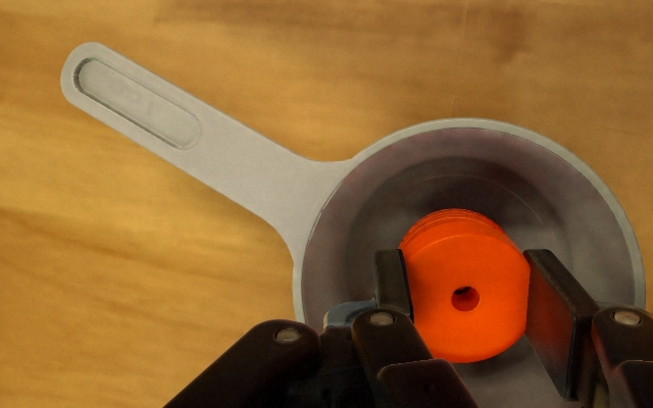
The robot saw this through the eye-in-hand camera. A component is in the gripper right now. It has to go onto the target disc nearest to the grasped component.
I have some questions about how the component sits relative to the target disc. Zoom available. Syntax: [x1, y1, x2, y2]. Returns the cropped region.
[340, 140, 600, 400]
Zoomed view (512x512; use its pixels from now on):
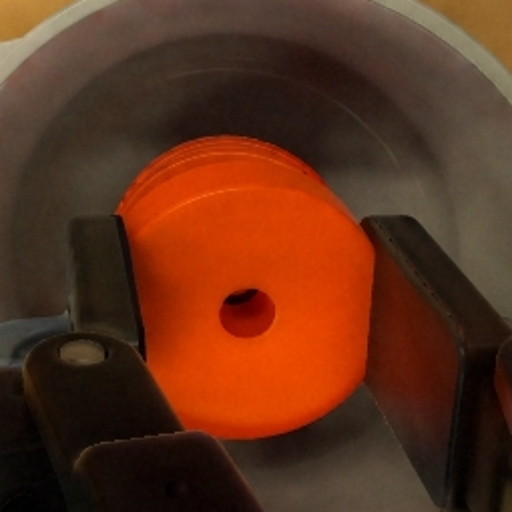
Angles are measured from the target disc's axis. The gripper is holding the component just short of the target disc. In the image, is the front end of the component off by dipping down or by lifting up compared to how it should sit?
up
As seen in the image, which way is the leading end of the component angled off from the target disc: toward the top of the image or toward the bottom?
top
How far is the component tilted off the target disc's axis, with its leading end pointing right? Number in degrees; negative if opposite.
-8
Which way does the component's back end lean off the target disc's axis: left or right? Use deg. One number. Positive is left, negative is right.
-8
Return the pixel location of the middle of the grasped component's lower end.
(233, 284)
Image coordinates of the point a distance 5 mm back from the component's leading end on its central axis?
(239, 301)
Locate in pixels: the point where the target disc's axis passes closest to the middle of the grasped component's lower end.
(232, 285)
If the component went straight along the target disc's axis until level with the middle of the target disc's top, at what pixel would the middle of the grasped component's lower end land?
(231, 274)
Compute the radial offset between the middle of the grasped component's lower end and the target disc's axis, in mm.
0.1 mm
